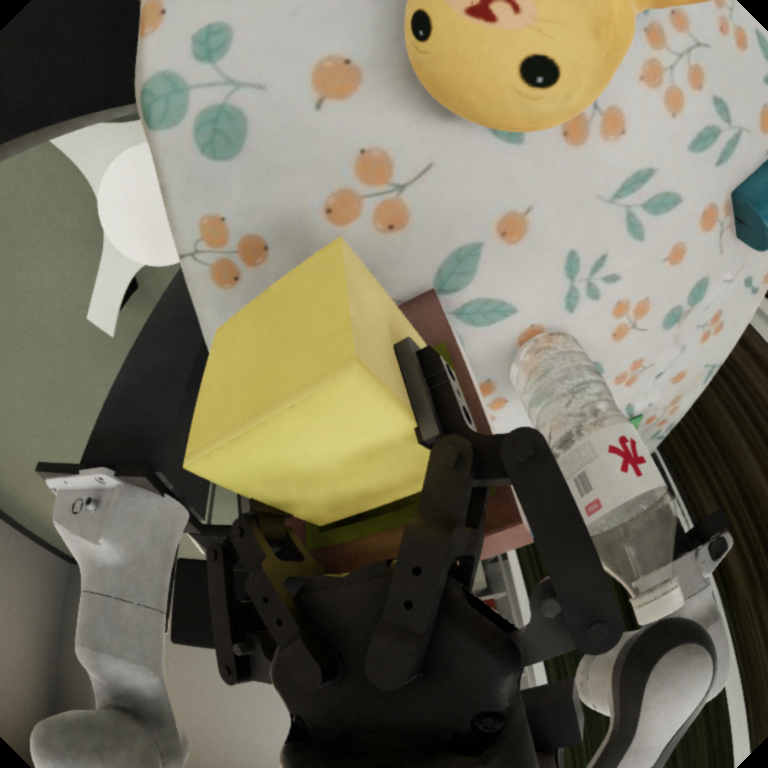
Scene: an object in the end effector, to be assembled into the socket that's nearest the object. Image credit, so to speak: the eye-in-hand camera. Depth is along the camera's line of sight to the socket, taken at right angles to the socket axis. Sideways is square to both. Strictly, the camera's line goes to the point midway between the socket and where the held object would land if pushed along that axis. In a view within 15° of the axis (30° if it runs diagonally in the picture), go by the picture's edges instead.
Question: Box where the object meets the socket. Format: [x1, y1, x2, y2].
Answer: [230, 200, 660, 630]
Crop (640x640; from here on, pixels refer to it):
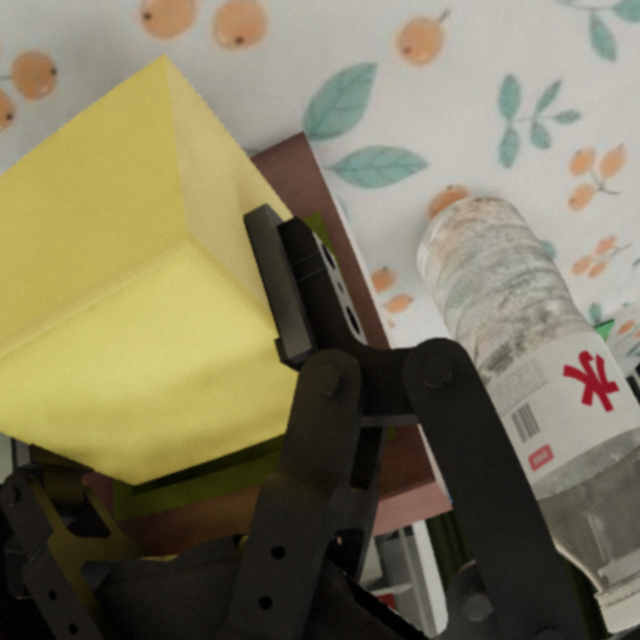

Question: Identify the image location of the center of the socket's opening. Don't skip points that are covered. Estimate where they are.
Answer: (223, 360)

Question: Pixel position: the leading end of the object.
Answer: (217, 348)

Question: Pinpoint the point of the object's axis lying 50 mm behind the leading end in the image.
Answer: (106, 262)

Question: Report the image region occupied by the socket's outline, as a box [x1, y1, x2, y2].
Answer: [129, 234, 361, 496]

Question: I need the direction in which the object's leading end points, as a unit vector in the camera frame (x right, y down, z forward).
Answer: [0.53, 0.51, 0.68]

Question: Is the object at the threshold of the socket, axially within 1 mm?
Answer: no

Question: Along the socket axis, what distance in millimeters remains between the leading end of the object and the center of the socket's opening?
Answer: 10.7 mm

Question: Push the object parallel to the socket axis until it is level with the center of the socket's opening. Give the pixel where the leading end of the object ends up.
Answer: (234, 364)

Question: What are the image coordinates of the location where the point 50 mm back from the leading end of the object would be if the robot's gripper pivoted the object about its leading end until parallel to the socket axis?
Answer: (117, 251)

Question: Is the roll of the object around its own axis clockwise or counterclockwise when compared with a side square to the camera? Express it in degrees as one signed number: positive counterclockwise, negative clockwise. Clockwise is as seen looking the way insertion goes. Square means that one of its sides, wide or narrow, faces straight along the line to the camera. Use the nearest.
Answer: -35.9

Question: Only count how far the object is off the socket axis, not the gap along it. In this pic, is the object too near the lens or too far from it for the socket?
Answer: Too near

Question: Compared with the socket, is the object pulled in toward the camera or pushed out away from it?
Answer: Pulled in
